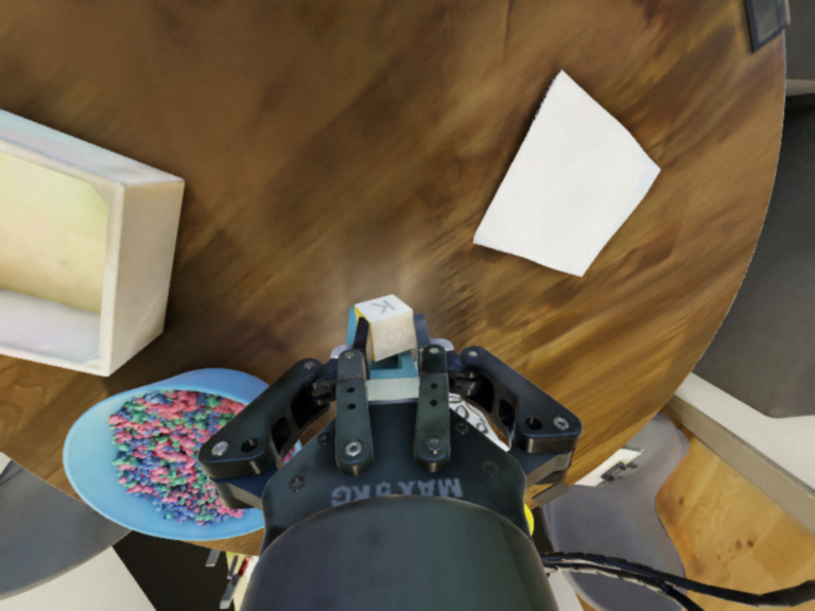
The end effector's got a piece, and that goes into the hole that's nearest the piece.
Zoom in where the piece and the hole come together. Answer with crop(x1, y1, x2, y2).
crop(320, 270, 440, 390)
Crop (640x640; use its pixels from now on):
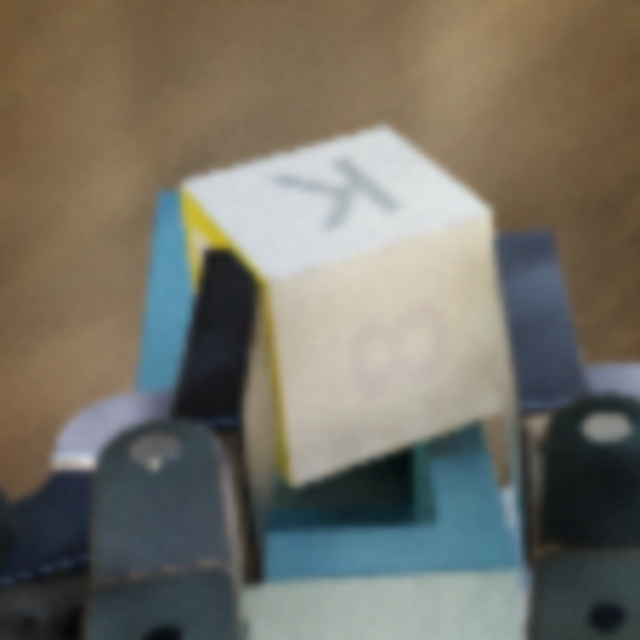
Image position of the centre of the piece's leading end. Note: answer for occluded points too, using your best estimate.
(350, 395)
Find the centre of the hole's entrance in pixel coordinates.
(305, 459)
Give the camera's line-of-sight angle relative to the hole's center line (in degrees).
56.8 deg
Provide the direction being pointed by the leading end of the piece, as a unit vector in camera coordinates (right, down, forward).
[0.05, 0.89, 0.46]
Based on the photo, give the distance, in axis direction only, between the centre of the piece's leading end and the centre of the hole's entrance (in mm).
4 mm
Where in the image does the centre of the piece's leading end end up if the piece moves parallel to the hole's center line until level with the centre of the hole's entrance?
(350, 421)
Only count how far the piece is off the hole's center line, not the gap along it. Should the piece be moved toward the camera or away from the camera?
toward the camera
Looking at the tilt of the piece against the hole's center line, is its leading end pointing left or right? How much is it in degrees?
Right, 4.8 deg
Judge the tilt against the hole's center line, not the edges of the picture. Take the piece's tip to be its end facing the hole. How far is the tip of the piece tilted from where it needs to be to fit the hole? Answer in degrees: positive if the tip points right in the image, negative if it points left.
+4.8°
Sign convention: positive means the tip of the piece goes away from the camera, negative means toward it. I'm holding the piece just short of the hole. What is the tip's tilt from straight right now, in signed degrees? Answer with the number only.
3.2
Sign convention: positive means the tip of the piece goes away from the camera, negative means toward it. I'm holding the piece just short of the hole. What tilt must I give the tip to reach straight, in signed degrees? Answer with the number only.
-3.2
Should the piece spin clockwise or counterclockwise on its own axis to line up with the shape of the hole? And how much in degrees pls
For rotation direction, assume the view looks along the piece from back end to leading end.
Clockwise, 21.8 deg
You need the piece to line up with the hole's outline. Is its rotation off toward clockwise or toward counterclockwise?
It's off toward counterclockwise.
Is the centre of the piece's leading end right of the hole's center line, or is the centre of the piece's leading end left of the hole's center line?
Right
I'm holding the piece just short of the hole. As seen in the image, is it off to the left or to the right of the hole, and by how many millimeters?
To the right, 6 mm
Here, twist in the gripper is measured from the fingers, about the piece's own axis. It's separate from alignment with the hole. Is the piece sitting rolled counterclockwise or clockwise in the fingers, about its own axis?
Counterclockwise
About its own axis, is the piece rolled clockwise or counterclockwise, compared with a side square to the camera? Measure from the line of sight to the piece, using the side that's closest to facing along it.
Counterclockwise
